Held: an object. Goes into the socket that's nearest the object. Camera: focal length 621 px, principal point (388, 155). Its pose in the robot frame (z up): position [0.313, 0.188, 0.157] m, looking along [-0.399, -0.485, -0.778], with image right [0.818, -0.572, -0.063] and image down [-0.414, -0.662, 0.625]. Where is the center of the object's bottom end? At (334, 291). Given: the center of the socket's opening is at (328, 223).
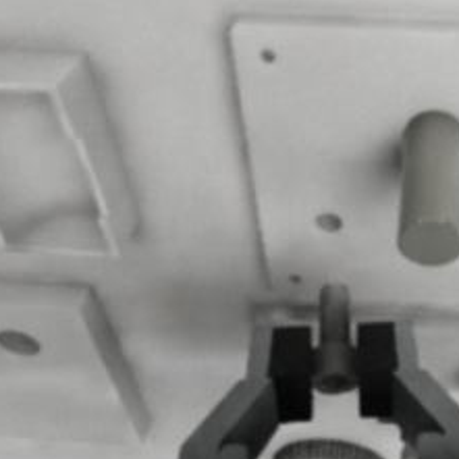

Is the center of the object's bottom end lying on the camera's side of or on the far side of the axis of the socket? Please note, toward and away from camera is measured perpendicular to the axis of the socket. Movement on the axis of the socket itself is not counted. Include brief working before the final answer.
Leading end at (334, 291), socket at (328, 223)
Gap along the axis ≈ 28.9 mm
Pushed straight in, it lands at (346, 220)
Its miss has a component of 5.9 px towards the camera
Scale that way ≈ 2.17 px/mm
Offset = 5.9 / 2.17 = 2.7 mm
Answer: Camera's side
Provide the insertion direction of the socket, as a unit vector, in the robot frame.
[0.00, 0.00, -1.00]
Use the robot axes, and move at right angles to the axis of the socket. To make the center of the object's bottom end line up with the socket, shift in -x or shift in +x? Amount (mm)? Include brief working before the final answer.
Move right ≈ -5.4 mm, along [0.71, -0.71, 0.00]
Move away from the camera ≈ 2.7 mm, along [-0.71, -0.71, 0.00]
x: -5.4 × 0.71 + 2.7 × -0.71 = -5.8 mm
Answer: -x, 5.8 mm
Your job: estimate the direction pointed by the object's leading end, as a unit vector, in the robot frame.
[-0.09, 0.11, -0.99]
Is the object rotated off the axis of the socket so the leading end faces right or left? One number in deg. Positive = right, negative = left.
-8
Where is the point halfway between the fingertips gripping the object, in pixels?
(334, 336)
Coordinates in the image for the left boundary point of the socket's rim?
(315, 220)
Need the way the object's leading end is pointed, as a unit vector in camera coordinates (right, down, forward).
[-0.07, -0.66, 0.75]
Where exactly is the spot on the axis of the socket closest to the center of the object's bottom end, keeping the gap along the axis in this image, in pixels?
(315, 293)
